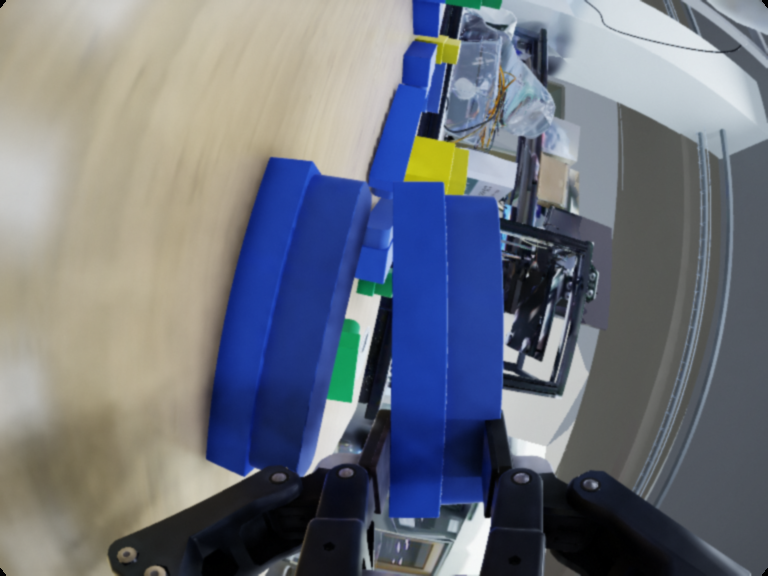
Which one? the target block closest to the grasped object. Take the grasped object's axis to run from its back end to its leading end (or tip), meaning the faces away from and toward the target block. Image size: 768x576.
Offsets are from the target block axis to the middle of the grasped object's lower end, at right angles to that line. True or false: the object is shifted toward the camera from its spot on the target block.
False

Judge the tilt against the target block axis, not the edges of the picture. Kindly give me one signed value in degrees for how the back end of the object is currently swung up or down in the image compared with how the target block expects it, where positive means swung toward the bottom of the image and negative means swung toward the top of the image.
-13°

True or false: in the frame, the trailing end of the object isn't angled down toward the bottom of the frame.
True
